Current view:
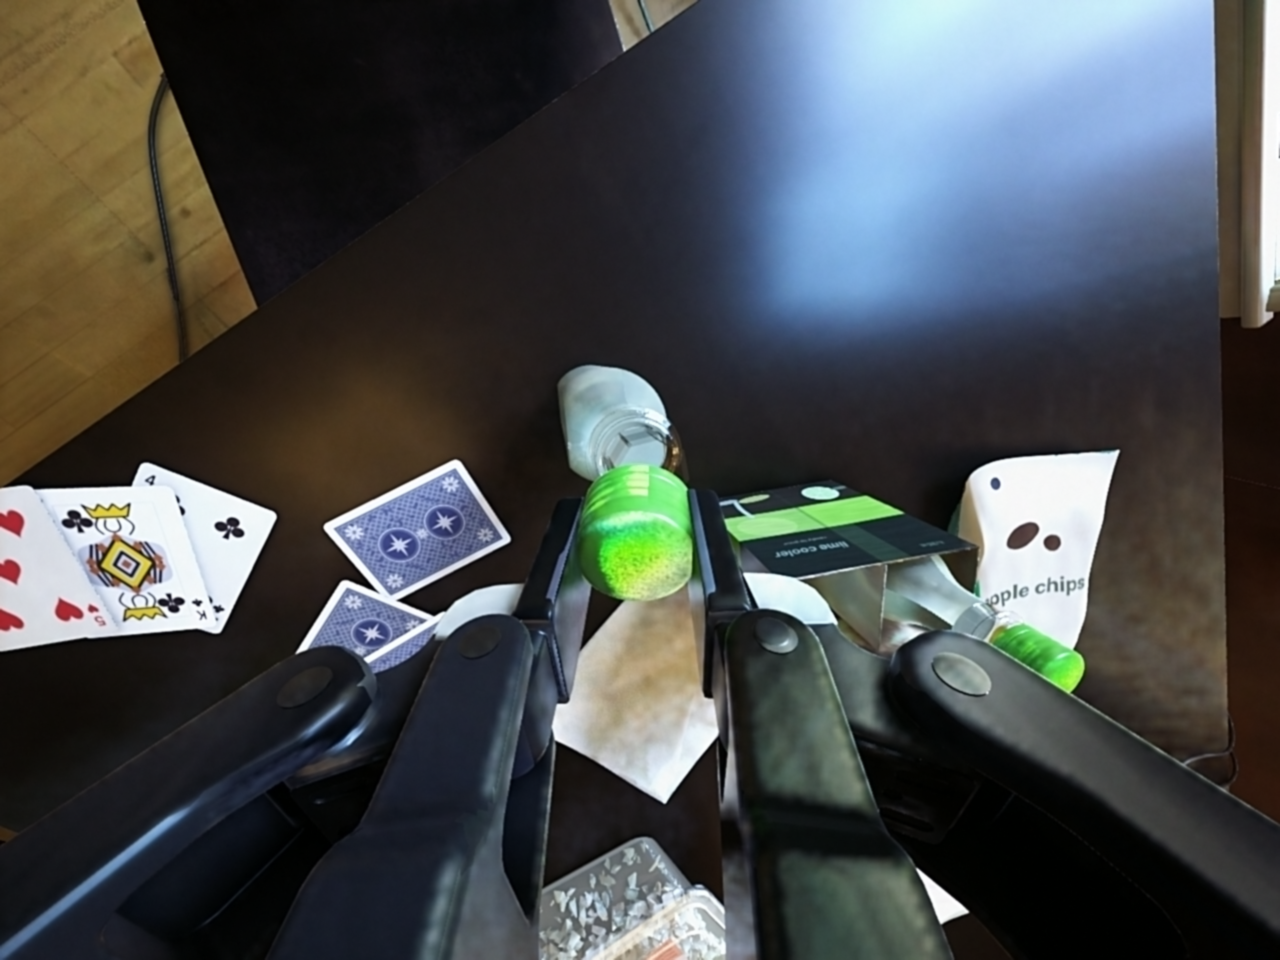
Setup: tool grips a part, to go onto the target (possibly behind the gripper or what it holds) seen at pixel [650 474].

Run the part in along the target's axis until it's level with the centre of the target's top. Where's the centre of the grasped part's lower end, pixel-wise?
[633, 500]
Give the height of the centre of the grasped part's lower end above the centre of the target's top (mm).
6 mm
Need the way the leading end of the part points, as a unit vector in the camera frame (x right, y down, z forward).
[0.04, -0.54, 0.84]
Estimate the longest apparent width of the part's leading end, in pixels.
108 px
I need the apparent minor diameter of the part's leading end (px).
86 px
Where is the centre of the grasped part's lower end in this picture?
[638, 509]
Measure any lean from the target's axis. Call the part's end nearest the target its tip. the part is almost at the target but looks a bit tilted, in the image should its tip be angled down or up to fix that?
its tip should be angled down.
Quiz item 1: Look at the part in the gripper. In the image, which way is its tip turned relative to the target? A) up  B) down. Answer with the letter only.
A
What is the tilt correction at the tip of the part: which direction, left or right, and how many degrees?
Left, 13.8°
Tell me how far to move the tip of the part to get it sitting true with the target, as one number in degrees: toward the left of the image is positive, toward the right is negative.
13.8°
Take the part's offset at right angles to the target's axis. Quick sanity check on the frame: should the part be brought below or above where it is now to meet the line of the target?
Above
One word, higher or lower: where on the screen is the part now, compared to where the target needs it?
lower
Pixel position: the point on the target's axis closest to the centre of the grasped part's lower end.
[657, 481]
